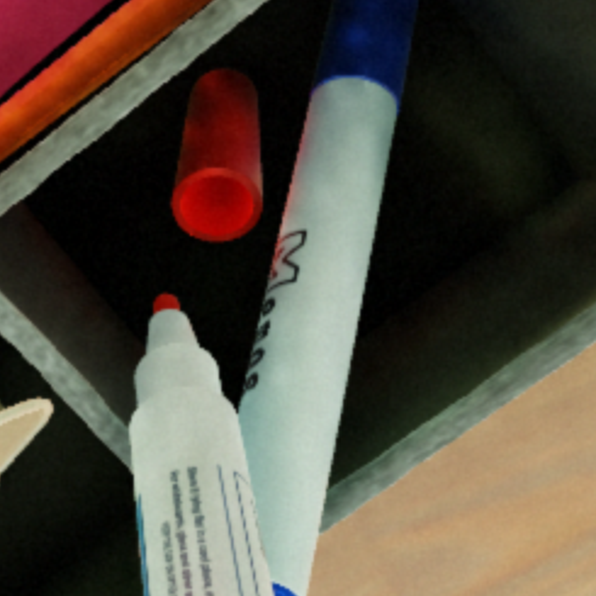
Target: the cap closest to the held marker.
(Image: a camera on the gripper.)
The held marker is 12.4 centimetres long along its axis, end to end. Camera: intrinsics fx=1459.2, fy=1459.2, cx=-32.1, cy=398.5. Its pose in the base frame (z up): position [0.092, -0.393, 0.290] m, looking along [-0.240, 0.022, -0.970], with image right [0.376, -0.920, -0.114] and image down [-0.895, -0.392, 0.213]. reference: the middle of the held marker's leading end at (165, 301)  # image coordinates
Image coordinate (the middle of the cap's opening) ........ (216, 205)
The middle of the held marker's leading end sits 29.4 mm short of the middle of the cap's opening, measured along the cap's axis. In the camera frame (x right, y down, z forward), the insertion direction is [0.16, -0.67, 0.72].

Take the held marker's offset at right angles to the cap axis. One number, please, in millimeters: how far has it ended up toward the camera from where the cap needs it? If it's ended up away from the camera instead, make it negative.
+2.2 mm
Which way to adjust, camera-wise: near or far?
Far.
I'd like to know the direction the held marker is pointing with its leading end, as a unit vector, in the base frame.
[0.41, 0.26, -0.88]
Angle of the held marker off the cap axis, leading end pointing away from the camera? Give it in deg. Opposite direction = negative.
2.0
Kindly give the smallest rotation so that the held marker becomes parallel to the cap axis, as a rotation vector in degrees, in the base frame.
[-6, -4, -4]
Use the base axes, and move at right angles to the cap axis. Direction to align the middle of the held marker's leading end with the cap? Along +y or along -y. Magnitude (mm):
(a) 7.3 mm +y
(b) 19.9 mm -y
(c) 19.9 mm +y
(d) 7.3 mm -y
d
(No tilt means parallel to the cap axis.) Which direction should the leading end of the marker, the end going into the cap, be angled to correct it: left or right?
right
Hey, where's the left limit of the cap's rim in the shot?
(180, 203)
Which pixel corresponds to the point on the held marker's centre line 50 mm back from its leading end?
(199, 534)
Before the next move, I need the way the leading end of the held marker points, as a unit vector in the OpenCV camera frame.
[0.02, -0.65, 0.76]
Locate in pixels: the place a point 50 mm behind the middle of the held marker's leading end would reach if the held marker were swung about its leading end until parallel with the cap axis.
(141, 541)
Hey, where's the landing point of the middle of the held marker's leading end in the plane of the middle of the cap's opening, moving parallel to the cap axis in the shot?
(176, 192)
